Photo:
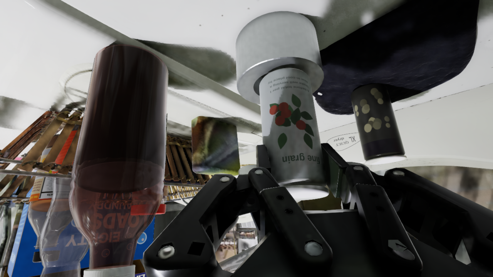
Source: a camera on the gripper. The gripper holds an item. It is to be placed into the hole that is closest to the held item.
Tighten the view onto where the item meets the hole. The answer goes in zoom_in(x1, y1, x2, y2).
zoom_in(170, 20, 410, 260)
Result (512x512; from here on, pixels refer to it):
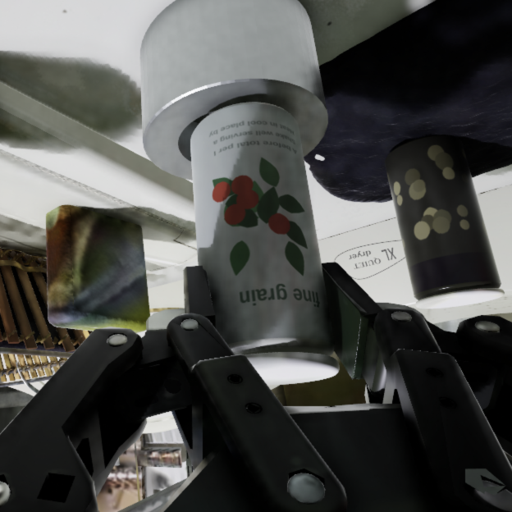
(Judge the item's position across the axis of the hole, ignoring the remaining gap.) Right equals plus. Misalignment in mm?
4.1 mm
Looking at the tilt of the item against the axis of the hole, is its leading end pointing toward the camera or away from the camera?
away
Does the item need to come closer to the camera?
No.
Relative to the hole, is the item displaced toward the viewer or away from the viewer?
Toward the viewer
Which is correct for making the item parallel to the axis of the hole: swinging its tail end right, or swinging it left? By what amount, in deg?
right, 1°
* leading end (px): [243, 134]
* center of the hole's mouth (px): [233, 140]
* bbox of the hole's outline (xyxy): [178, 106, 290, 168]
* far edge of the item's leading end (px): [246, 163]
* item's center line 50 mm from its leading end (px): [254, 254]
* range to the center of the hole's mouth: 20.7 cm
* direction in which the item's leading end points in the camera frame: [-0.02, -0.92, 0.38]
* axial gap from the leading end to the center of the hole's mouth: 3.6 mm
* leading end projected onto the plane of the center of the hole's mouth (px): [242, 126]
